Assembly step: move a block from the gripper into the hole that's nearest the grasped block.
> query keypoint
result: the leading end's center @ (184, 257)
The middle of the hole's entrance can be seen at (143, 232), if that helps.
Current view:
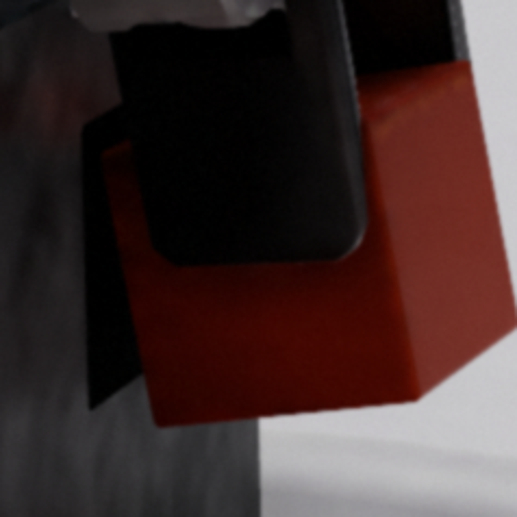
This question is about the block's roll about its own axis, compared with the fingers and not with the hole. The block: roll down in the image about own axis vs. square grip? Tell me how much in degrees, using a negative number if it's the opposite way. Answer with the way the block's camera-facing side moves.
-9.5
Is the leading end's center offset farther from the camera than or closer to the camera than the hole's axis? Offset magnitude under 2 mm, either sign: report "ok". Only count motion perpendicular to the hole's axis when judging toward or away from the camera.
ok
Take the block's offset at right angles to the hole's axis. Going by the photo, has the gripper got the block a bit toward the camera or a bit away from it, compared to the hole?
A bit toward the camera, 1.2 mm.
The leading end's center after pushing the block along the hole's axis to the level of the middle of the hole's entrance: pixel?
(136, 252)
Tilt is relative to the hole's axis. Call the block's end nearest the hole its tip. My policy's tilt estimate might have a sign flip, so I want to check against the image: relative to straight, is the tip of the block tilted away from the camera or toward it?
The tip is tilted away from the camera.
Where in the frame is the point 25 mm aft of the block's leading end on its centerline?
(413, 231)
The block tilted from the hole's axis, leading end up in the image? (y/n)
no
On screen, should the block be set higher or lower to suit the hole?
higher
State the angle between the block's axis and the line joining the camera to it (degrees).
64.2°
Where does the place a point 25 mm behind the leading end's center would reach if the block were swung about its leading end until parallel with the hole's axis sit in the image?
(421, 277)
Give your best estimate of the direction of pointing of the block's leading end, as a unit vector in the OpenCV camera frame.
[-0.91, 0.12, 0.40]
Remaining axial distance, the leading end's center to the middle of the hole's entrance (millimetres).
5.1 mm
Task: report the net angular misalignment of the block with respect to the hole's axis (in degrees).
11.3°
